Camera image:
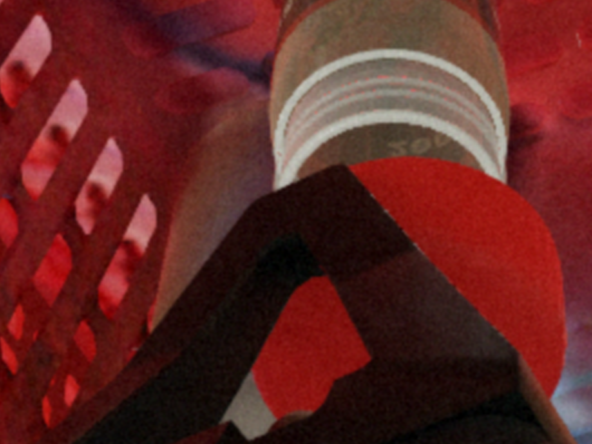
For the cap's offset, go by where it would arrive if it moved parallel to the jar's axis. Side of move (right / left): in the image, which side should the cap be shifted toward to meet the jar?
Left
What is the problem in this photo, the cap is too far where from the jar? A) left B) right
B
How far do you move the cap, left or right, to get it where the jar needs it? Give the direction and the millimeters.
2.3 mm left
